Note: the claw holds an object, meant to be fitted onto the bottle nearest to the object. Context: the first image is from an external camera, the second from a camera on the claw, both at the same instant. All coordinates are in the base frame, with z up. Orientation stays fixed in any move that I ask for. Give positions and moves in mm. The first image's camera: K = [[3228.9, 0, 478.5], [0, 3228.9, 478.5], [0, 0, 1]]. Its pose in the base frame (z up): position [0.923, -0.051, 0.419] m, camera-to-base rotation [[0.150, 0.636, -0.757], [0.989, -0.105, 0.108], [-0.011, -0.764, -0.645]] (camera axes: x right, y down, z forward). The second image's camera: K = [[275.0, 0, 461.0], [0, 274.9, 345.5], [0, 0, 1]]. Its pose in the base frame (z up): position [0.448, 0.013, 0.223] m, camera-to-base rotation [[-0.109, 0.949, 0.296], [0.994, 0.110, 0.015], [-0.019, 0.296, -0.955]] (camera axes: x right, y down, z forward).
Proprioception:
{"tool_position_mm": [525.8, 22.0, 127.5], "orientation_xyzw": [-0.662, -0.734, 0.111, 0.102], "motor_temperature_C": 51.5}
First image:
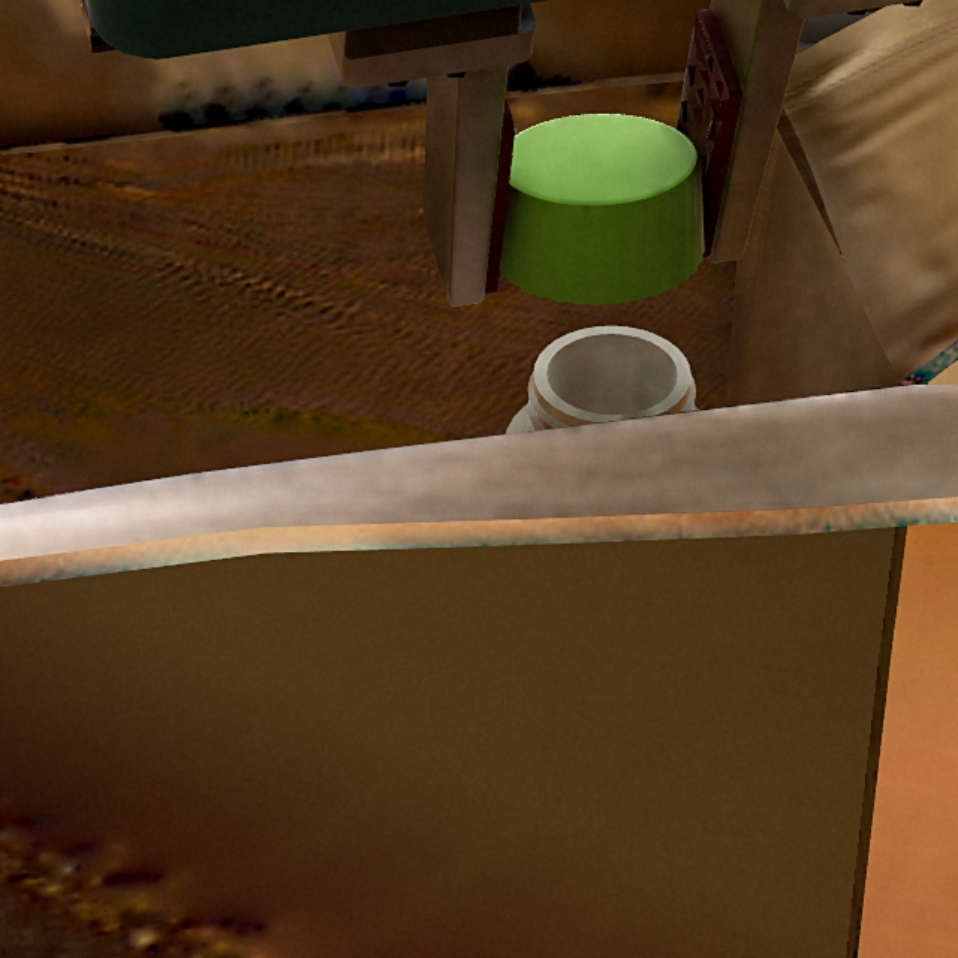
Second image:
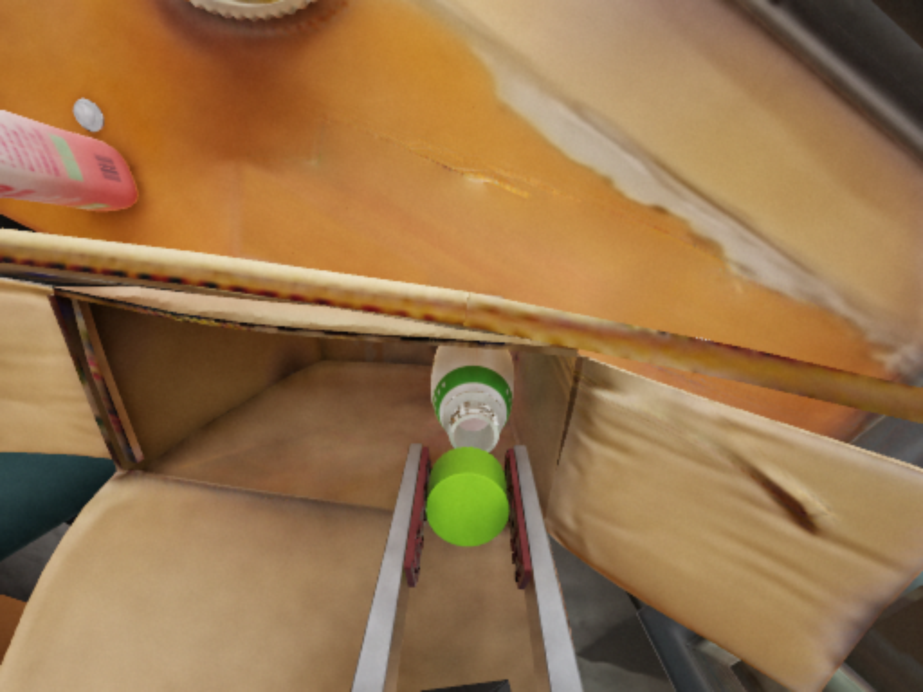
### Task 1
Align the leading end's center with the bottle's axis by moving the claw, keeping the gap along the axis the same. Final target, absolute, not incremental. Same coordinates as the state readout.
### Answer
[522.2, 25.0, 127.5]
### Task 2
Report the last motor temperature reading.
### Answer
51.5 C
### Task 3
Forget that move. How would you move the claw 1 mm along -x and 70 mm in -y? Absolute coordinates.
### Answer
[524.8, -48.0, 127.5]
